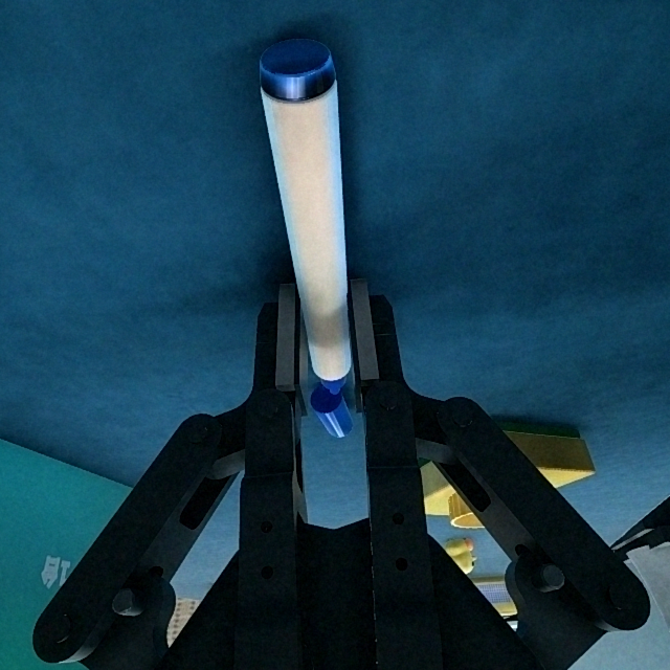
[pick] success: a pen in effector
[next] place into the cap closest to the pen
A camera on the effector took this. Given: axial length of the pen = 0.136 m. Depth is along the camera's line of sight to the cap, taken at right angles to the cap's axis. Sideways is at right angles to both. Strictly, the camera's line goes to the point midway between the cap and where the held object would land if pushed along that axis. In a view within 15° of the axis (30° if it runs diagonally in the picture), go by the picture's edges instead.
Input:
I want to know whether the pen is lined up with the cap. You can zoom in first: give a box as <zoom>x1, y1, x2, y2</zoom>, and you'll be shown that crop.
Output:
<zoom>290, 330, 400, 440</zoom>
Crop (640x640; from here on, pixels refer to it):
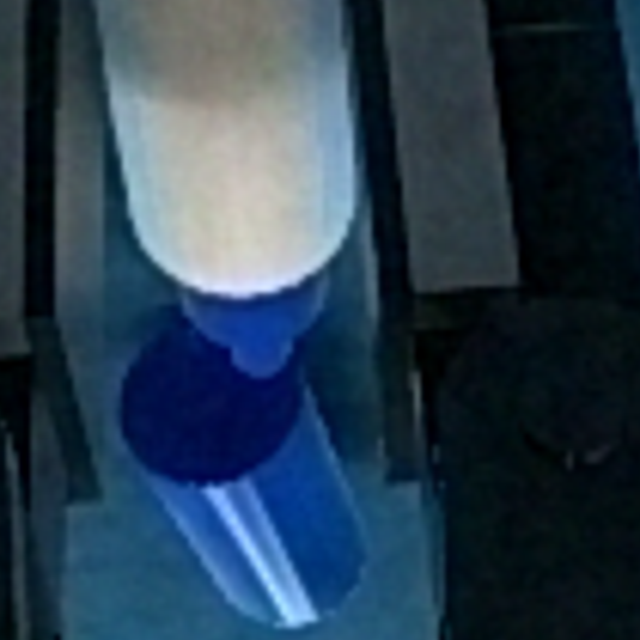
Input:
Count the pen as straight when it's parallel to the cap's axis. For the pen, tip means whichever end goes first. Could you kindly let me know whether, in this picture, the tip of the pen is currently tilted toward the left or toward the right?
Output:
The tip is tilted toward the left.
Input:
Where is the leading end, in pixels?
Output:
(261, 352)
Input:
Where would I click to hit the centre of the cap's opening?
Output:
(209, 399)
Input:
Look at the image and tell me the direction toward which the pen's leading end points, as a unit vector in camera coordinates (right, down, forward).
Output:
[0.05, 0.55, 0.83]
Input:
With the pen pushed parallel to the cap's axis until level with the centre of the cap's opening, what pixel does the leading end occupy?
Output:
(279, 390)
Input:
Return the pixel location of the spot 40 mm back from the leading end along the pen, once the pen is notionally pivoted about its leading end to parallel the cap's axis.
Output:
(122, 61)
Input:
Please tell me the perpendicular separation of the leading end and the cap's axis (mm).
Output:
5.3 mm
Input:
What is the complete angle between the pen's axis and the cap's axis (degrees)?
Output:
9°
